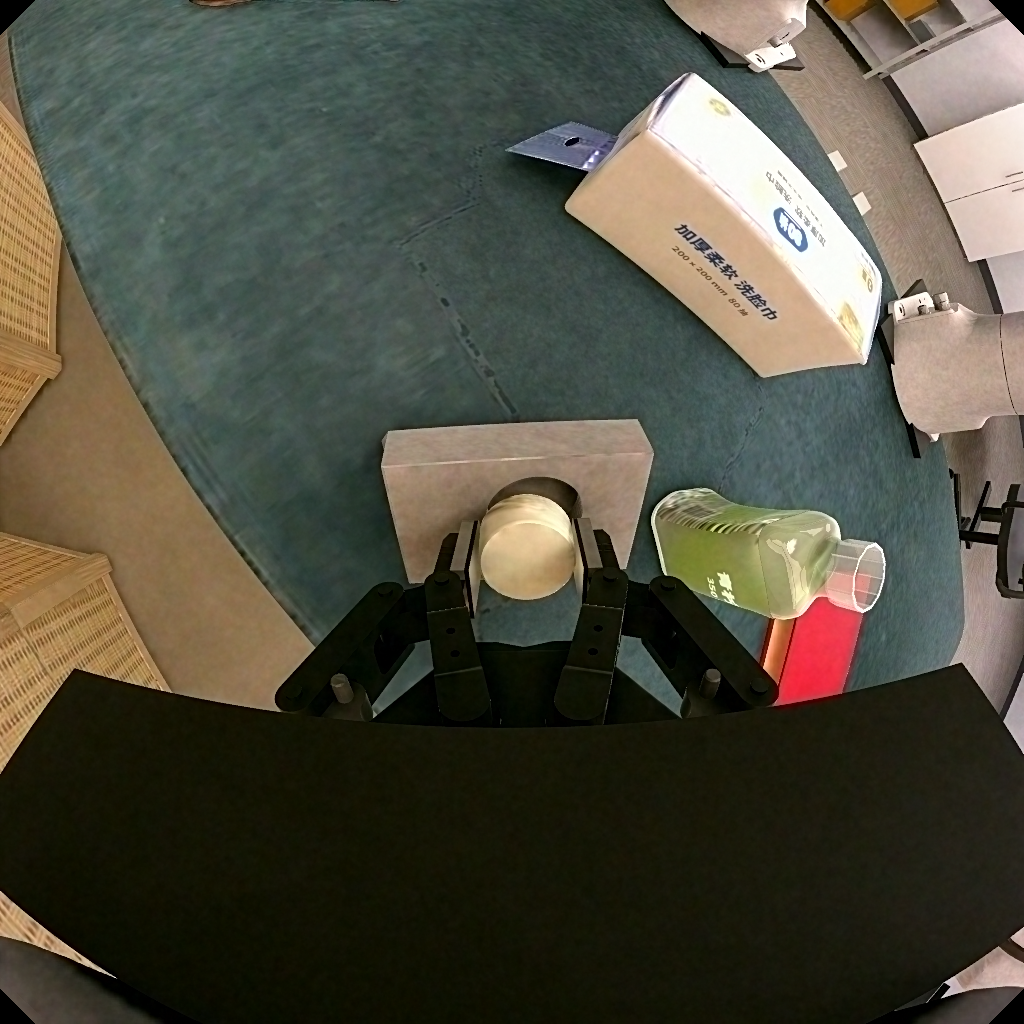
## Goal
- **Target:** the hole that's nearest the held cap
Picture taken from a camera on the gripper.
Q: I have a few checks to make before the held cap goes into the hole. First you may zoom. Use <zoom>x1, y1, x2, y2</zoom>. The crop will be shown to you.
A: <zoom>430, 420, 670, 660</zoom>
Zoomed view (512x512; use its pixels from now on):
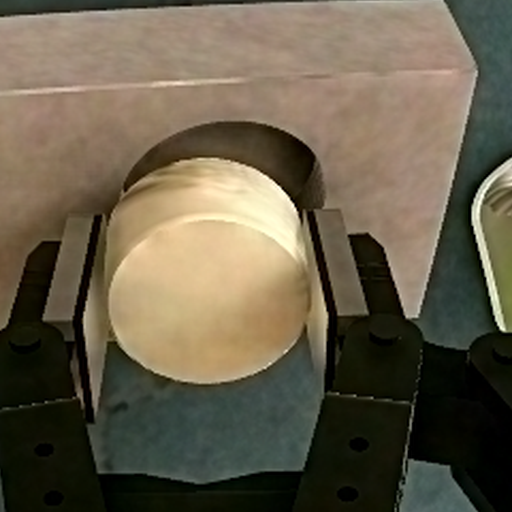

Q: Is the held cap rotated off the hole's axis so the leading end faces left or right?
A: Right

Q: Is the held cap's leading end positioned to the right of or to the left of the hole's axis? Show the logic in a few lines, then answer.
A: Leading end at (204, 246), hole at (224, 201)
Gap along the axis ≈ 12.1 mm
Pushed straight in, it lands at (198, 204)
Its miss has a component of 25.8 px left
Scale that way ≈ 4.93 px/mm
Offset = 25.8 / 4.93 = 5.2 mm
Answer: Left

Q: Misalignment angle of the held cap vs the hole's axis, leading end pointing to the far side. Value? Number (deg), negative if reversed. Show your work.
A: Leading end at (204, 246)
20 mm back along its center line: (208, 306)
If it were straight, that would be at (215, 326)
The difference has a component of 18.3 px to the near side
At about 3.52 px/mm, that's 18.3 / 3.52 = 5.2 mm
Its tail end leans asin(5.2 / 20) = 15° that way, so its leading end points to the far side
Answer: +15
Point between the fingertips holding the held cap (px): (206, 268)
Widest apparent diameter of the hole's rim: 208 px
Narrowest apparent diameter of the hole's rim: 148 px
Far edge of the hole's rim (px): (233, 270)
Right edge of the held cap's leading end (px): (302, 233)
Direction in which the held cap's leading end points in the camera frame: [-0.01, -0.48, 0.87]
